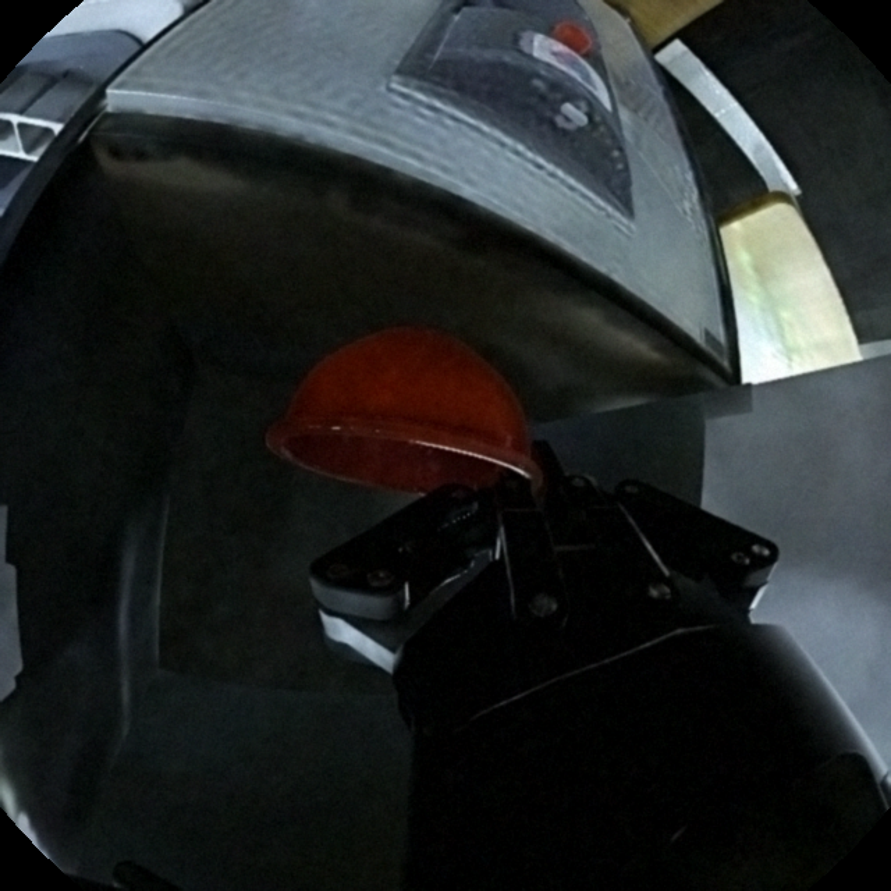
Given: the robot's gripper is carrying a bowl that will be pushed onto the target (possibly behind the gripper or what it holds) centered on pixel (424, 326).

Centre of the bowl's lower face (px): (421, 355)
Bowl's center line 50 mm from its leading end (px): (403, 466)
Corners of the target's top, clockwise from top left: (84, 131), (733, 386), (553, 421), (167, 314)
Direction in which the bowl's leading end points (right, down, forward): [0.13, -0.96, 0.26]
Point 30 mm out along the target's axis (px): (411, 388)
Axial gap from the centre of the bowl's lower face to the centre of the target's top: 14.7 mm
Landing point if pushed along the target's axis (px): (427, 325)
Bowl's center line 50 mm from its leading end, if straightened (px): (400, 467)

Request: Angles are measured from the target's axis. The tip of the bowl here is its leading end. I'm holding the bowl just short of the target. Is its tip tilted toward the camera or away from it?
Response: Away from the camera.

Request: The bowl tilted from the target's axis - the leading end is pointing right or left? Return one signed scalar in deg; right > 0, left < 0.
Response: -1.1
